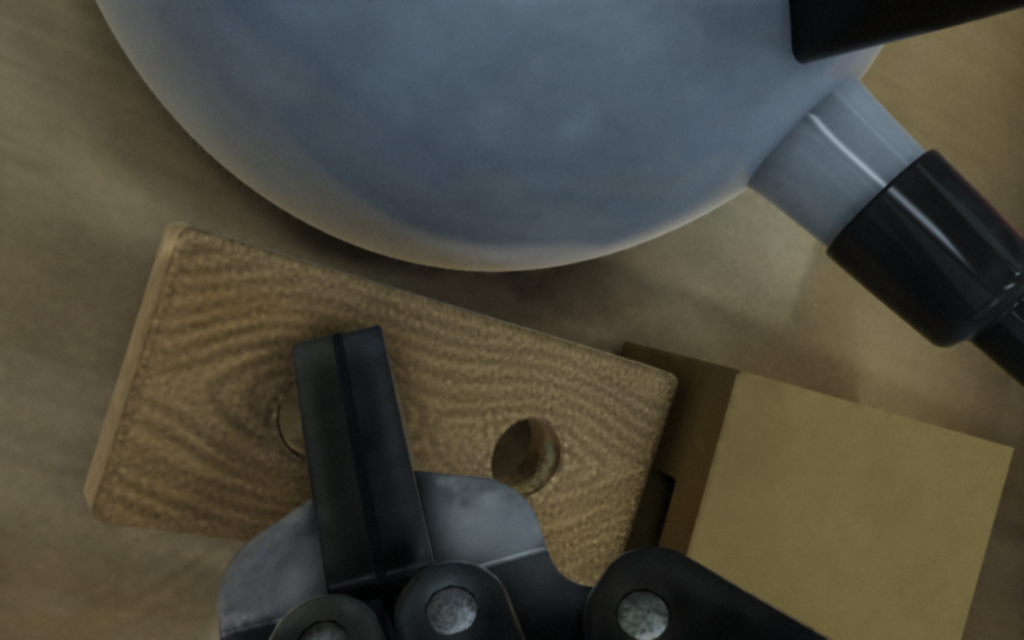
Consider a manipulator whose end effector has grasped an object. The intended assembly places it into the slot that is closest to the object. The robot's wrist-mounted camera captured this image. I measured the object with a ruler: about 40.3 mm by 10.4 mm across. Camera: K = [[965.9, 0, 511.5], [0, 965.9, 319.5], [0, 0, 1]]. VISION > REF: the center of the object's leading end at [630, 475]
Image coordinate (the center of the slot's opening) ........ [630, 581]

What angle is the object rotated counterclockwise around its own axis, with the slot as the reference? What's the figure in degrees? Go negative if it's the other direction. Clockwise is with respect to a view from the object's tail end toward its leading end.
-2
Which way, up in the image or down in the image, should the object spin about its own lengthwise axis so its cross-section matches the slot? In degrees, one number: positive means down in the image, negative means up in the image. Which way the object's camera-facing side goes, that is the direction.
-2
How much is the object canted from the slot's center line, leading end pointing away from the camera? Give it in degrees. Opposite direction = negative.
12
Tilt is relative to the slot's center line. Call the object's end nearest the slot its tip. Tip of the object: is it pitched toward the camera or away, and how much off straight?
Away, 12°
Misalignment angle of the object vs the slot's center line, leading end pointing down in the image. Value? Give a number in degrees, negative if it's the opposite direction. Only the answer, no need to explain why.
-1
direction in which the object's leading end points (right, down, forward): [0.81, 0.25, 0.53]
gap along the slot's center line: 4.3 mm
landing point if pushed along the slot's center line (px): [650, 480]
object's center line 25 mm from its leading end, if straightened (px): [505, 447]
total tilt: 12°
